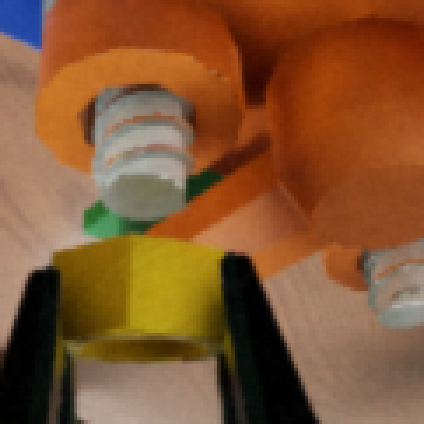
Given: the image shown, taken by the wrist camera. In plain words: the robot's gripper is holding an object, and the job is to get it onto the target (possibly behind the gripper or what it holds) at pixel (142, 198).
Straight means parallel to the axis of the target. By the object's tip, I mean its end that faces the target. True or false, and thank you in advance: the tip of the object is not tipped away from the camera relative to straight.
True
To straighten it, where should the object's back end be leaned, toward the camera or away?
It should be leaned toward the camera.
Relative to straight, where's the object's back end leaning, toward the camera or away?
It's leaning away from the camera.
